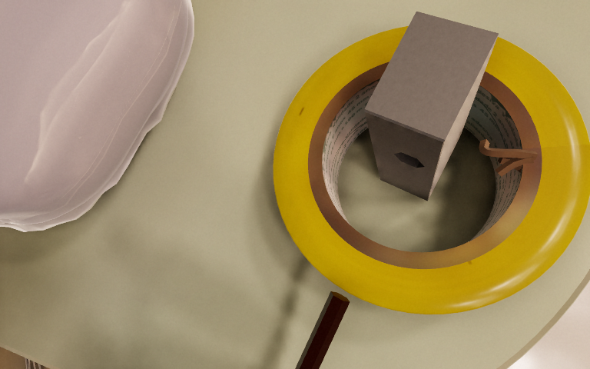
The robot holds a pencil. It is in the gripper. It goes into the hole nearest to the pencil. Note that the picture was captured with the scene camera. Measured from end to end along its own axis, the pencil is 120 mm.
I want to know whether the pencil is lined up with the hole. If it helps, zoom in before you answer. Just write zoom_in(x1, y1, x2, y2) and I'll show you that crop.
zoom_in(240, 39, 570, 369)
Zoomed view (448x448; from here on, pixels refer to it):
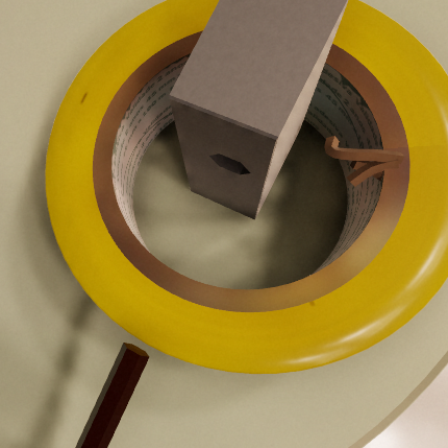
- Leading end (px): (136, 349)
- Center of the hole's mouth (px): (229, 164)
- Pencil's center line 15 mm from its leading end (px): (112, 401)
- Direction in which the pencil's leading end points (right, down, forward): [0.41, -0.91, -0.03]
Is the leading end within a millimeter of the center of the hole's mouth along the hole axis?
No
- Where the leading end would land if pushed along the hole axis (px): (230, 165)
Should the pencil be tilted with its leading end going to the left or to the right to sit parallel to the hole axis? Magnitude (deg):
2° right
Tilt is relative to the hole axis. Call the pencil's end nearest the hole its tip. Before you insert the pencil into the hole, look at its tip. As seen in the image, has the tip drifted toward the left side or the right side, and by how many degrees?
The left side, 2 degrees
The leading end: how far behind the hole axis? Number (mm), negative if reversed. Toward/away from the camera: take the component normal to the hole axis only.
0.1
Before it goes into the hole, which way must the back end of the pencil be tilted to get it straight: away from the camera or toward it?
The back end must be tilted 8° toward the camera.
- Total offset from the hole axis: 0.3 mm
